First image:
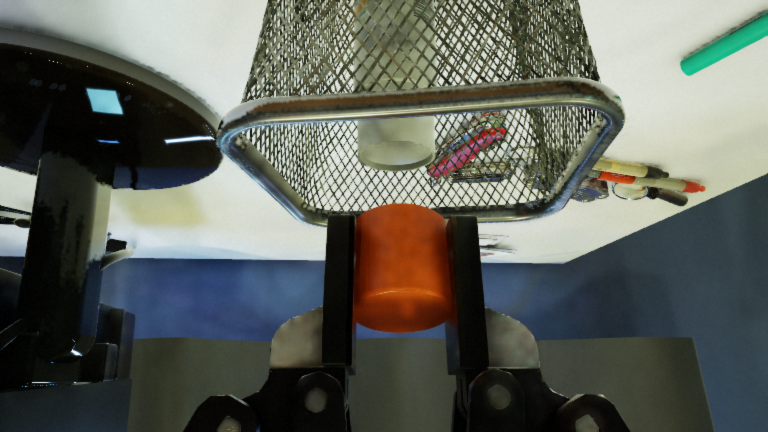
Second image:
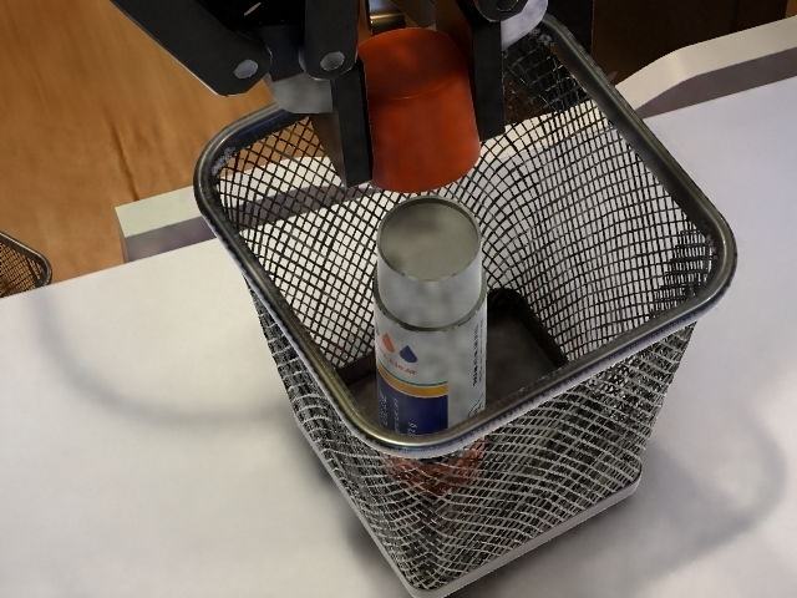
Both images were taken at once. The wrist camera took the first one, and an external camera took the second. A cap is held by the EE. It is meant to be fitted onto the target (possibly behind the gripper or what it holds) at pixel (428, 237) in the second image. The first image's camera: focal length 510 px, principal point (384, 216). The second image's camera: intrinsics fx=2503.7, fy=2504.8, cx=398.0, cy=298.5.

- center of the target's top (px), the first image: (396, 157)
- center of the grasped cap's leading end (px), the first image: (399, 231)
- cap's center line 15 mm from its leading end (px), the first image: (400, 278)
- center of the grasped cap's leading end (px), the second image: (419, 155)
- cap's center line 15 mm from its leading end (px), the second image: (409, 100)
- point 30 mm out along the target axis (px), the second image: (427, 159)
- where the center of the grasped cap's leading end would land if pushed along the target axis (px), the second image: (420, 219)
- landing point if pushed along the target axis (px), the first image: (398, 150)
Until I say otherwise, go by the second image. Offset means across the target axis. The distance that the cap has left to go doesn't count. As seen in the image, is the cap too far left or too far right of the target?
Too far left
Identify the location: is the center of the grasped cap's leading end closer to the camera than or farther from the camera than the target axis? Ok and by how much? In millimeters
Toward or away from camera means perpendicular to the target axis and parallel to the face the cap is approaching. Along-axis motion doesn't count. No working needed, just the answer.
5.1 mm farther
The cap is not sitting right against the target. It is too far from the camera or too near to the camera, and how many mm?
Too far from the camera, by 5.1 mm.
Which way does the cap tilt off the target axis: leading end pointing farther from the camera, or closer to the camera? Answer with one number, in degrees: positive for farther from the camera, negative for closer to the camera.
-17
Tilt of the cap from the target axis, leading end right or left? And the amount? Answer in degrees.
7° right
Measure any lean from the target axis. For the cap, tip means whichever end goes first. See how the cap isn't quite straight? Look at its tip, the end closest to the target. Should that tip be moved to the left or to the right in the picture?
Left
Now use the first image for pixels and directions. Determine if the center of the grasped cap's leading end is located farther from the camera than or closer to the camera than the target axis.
closer
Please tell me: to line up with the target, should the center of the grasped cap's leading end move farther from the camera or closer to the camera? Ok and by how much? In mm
5.3 mm farther
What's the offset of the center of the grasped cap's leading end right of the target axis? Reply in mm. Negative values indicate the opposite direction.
0.5
